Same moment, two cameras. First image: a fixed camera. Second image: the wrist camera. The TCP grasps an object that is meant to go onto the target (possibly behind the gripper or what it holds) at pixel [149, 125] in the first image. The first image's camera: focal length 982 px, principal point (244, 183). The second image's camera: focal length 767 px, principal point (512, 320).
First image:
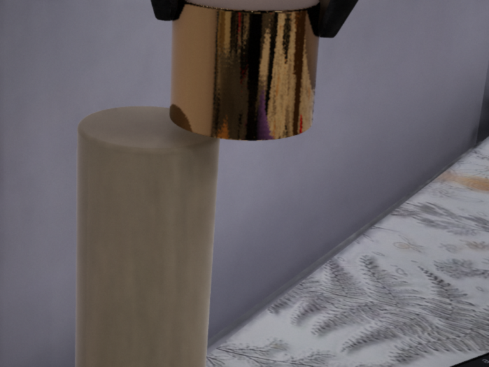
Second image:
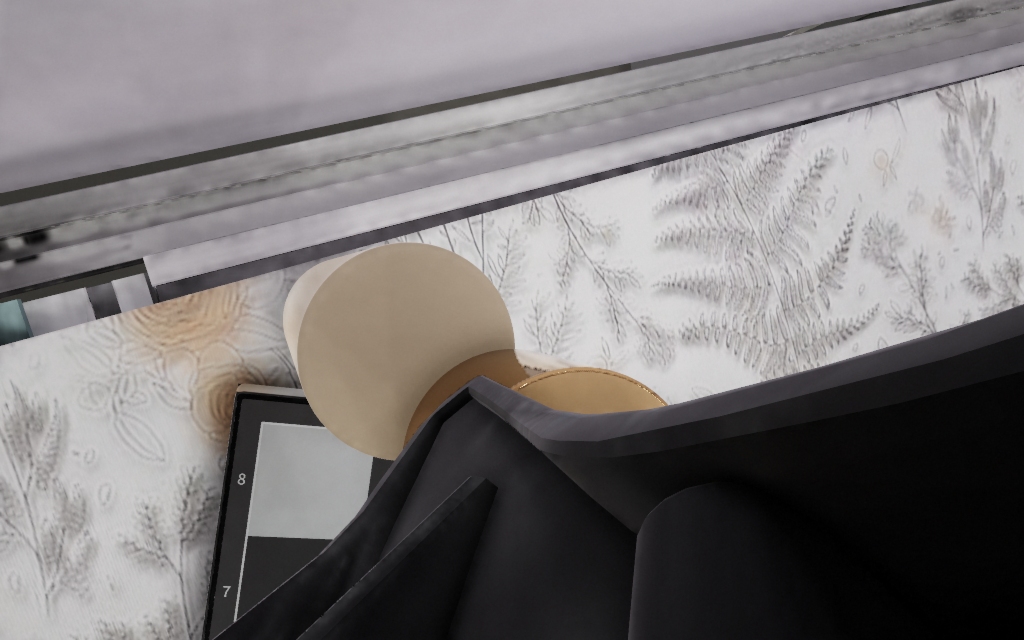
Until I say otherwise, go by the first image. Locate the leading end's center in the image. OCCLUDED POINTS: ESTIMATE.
(241, 117)
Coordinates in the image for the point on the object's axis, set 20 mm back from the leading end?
(244, 52)
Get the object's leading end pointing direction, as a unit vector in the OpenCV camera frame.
[-0.05, 0.93, 0.36]
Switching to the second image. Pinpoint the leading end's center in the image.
(509, 456)
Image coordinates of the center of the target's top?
(412, 352)
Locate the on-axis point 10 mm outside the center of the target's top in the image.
(421, 358)
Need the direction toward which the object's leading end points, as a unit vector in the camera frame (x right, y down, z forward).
[-0.29, -0.04, 0.96]
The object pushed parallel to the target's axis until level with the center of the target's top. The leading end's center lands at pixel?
(502, 451)
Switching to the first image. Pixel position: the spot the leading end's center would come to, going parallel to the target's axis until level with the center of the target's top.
(240, 134)
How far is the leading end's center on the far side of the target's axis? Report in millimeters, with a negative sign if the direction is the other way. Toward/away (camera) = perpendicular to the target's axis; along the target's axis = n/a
-3.4
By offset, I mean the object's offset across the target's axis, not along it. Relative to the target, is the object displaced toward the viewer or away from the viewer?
Toward the viewer
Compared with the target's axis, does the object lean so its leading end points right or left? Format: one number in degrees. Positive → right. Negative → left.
1
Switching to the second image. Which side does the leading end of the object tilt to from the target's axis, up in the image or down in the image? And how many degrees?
1° down
